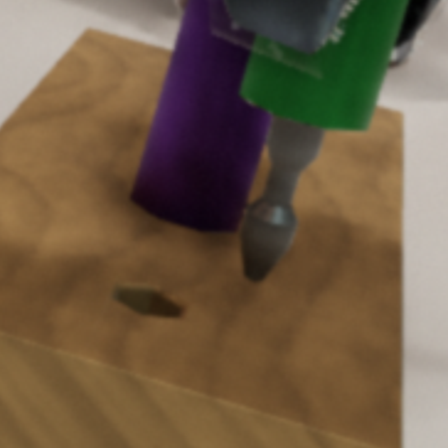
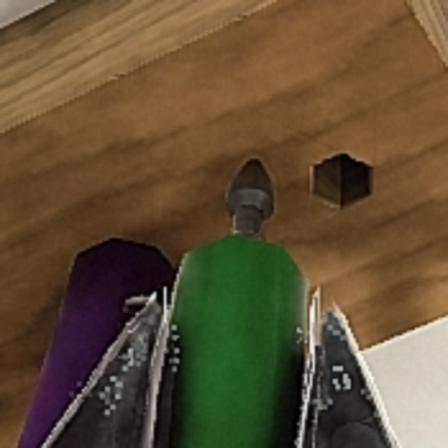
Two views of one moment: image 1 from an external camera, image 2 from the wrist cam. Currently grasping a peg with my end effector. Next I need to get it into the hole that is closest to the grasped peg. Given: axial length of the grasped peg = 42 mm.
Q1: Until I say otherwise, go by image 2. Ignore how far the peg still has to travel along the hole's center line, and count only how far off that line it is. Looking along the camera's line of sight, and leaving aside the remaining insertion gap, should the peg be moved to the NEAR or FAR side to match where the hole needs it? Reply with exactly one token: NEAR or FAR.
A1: FAR

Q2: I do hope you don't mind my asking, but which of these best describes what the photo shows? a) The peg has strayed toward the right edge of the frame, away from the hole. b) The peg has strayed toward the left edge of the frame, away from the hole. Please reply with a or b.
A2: b
